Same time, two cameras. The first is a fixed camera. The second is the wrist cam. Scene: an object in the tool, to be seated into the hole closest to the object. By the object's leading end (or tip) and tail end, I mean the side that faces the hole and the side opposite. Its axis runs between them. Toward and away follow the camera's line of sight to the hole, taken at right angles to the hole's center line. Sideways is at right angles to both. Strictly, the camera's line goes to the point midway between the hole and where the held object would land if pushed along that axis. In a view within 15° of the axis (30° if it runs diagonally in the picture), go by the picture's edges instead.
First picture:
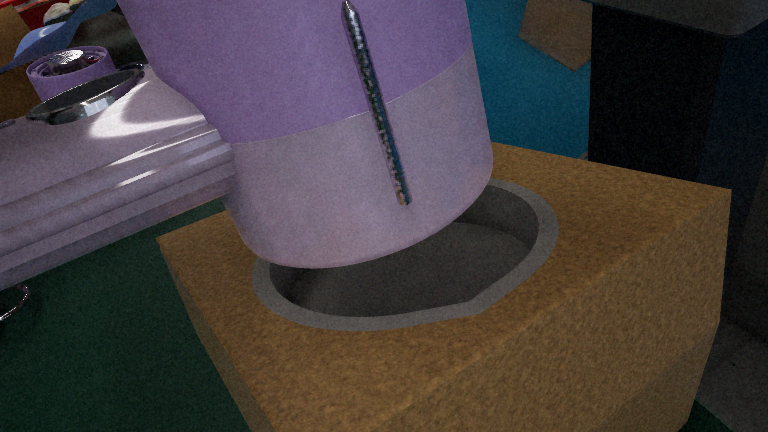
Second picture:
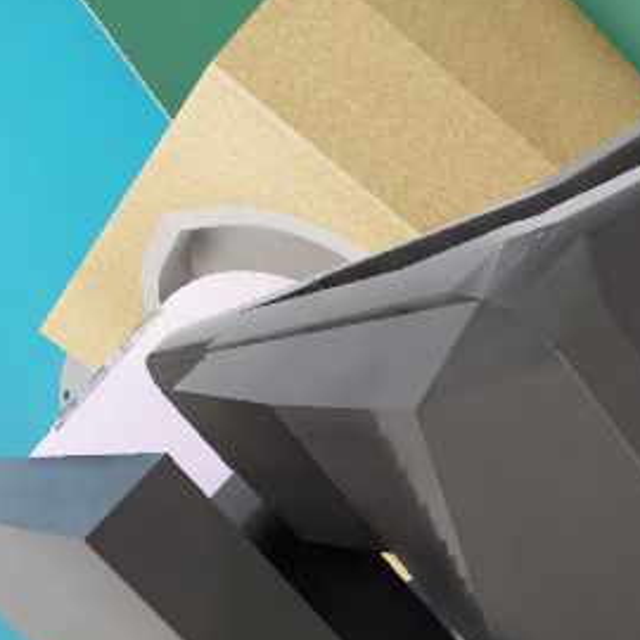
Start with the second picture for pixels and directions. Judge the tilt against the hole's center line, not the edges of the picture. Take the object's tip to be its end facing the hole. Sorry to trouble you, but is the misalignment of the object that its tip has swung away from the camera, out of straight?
Yes
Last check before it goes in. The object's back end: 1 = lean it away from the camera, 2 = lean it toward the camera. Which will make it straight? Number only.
1
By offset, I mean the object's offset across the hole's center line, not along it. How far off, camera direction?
5 mm too close to the camera.
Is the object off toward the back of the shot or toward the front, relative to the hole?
Toward the front
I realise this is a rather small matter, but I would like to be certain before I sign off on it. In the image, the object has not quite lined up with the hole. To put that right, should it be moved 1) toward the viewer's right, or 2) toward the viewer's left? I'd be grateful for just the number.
2
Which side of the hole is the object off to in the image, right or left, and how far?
Right, 4 mm
